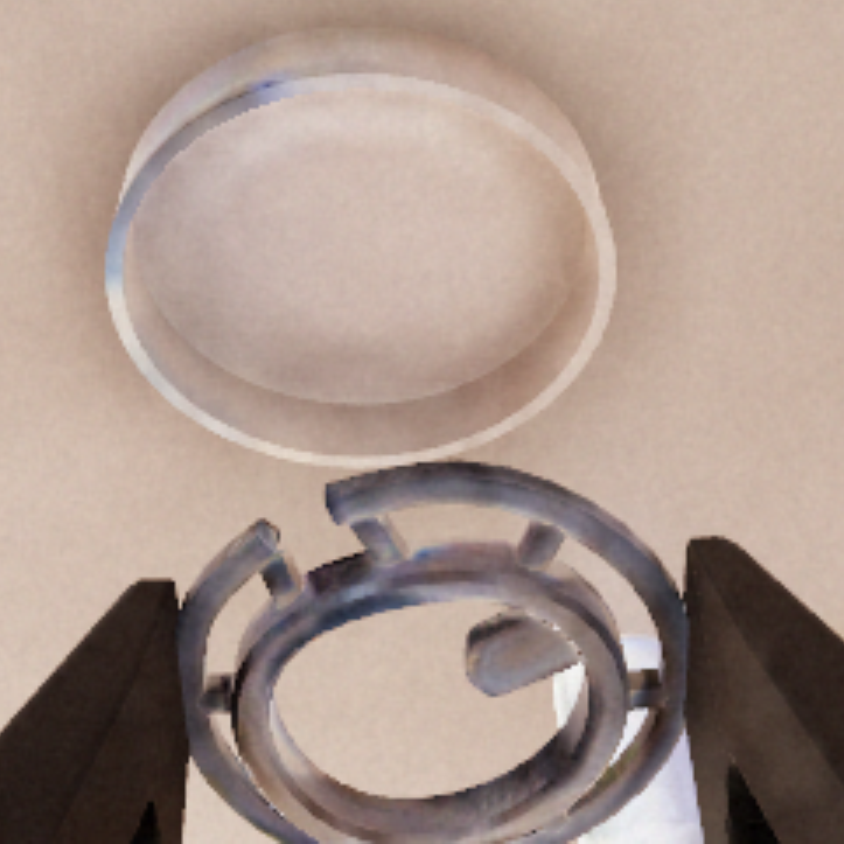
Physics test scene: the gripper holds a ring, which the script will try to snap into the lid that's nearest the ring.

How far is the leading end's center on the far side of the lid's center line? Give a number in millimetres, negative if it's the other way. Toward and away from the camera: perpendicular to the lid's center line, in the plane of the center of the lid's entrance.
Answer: 5.2
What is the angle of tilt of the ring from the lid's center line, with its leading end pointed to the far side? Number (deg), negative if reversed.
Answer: 8
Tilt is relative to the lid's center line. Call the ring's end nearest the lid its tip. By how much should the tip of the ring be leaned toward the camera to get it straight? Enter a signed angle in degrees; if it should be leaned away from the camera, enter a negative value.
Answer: 8°
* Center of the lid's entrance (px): (359, 288)
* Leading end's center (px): (420, 668)
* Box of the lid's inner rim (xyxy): [122, 88, 599, 457]
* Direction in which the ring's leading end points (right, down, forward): [0.03, -0.42, 0.91]
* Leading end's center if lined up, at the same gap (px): (363, 623)
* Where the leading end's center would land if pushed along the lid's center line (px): (404, 330)
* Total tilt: 8 degrees
